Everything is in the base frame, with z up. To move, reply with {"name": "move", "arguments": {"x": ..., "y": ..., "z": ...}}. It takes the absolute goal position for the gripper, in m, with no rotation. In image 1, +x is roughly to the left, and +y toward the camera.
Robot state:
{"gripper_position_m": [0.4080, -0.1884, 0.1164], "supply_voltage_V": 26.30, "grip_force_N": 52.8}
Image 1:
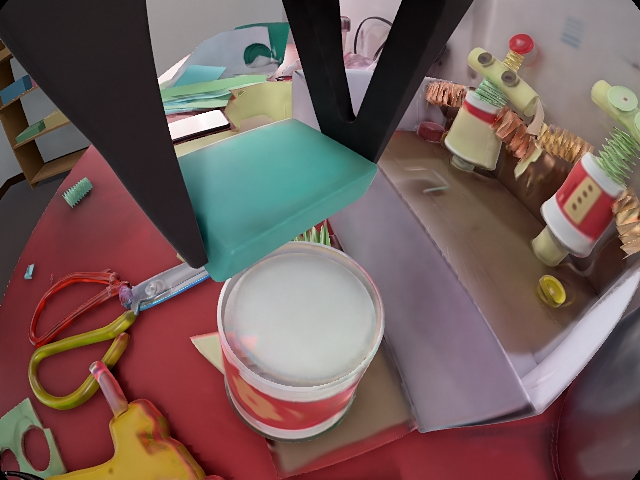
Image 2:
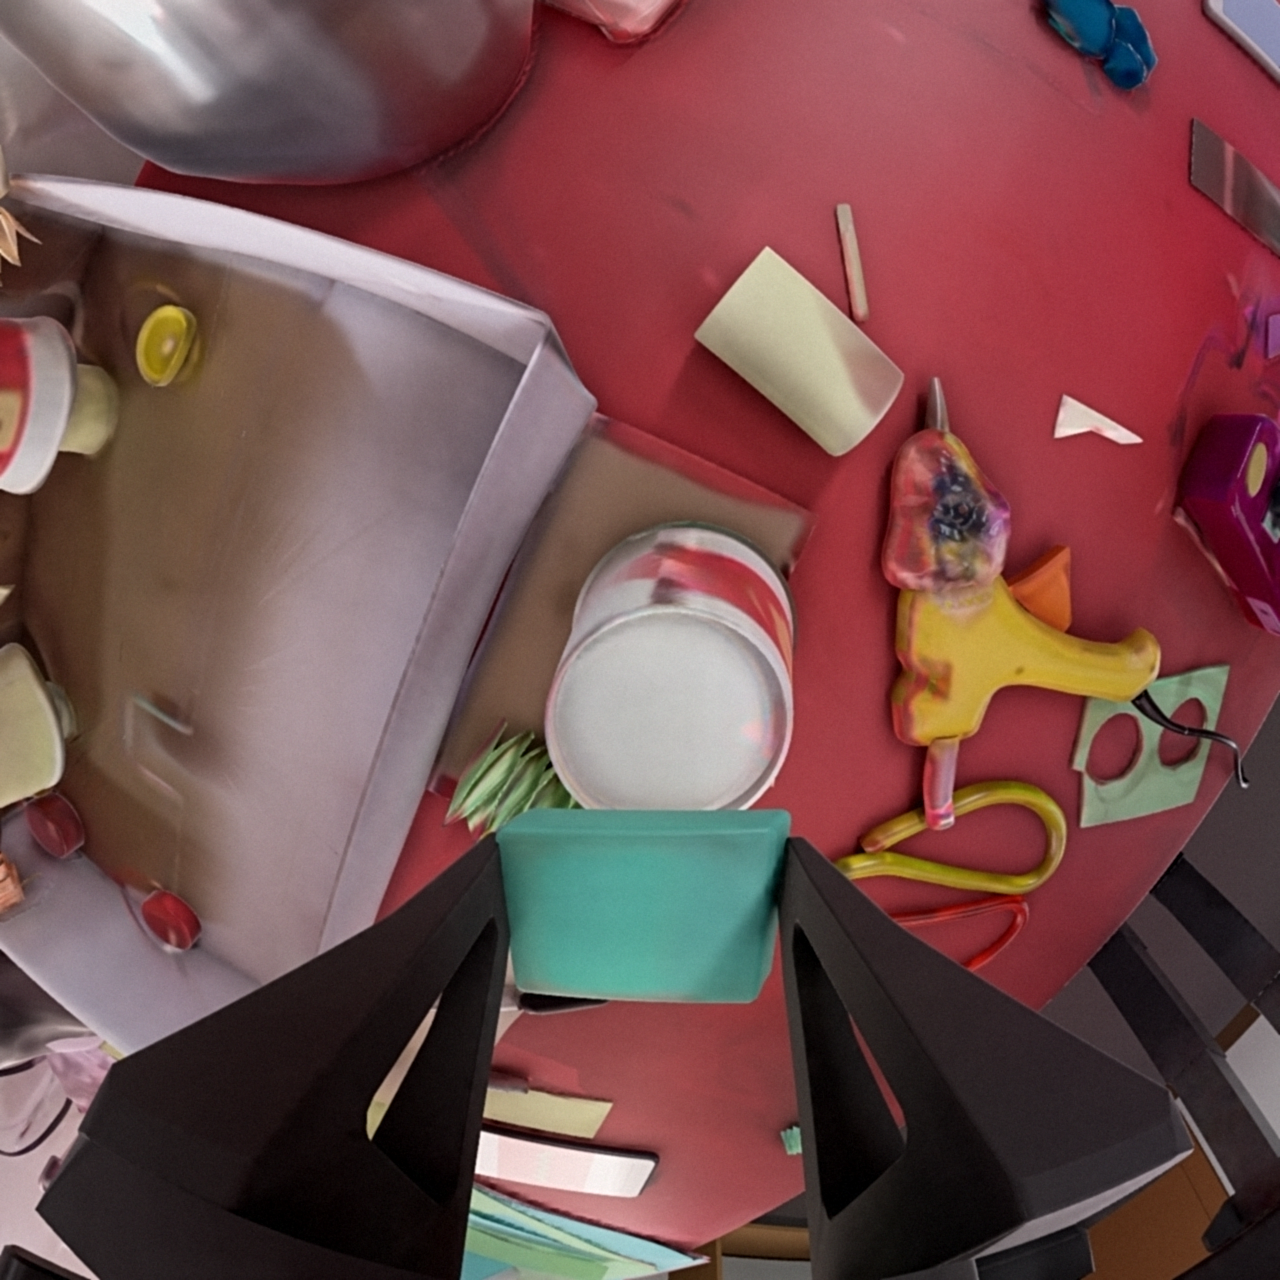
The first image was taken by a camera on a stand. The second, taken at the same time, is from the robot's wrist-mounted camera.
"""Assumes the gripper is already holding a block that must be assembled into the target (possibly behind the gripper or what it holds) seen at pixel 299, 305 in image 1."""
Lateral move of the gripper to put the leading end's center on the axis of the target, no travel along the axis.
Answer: {"name": "move", "arguments": {"x": 0.3971, "y": -0.1702, "z": 0.1164}}
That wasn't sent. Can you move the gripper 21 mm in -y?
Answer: {"name": "move", "arguments": {"x": 0.4080, "y": -0.2094, "z": 0.1164}}
